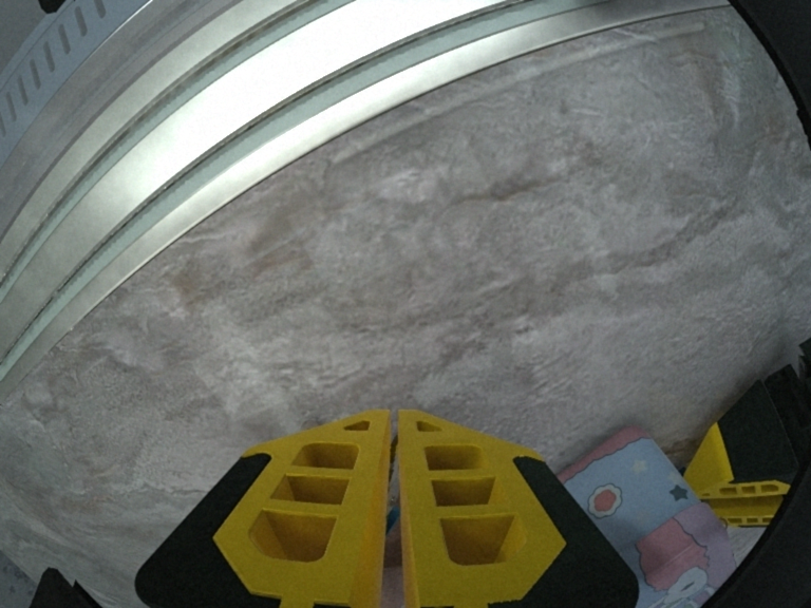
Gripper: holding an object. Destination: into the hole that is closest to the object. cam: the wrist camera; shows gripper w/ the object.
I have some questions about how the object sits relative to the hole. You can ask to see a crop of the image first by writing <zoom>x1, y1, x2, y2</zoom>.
<zoom>290, 420, 460, 590</zoom>
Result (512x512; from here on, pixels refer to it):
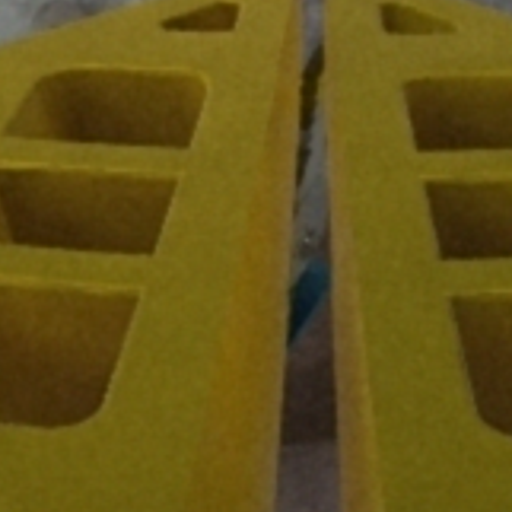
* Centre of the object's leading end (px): (292, 270)
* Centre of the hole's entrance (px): (281, 324)
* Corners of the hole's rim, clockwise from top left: (299, 267), (332, 281), (260, 387), (225, 370)
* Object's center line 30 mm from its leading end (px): (321, 63)
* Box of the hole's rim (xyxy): [225, 267, 332, 387]
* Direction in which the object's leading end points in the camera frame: [-0.11, 0.92, 0.37]
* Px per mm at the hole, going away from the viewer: 7.3
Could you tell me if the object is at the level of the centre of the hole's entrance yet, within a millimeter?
No
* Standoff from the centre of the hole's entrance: 6 mm
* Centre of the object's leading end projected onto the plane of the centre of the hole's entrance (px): (286, 303)
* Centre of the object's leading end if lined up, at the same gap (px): (286, 292)
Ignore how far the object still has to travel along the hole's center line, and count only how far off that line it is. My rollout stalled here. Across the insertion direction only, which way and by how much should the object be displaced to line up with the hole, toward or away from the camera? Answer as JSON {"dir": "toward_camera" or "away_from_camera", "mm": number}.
{"dir": "toward_camera", "mm": 3}
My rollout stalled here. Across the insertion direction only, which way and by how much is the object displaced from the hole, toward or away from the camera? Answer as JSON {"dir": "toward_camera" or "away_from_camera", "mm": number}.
{"dir": "away_from_camera", "mm": 3}
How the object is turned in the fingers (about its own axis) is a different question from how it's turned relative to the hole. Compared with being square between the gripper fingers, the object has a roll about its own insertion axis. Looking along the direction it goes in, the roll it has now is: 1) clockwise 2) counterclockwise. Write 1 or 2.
1
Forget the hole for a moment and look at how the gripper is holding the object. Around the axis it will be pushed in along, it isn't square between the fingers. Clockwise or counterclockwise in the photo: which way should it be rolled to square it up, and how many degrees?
counterclockwise, 25.4 degrees
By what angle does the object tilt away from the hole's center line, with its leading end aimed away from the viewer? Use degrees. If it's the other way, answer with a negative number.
1.3
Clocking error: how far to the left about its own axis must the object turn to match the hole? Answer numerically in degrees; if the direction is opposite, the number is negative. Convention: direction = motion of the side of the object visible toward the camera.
-0.3
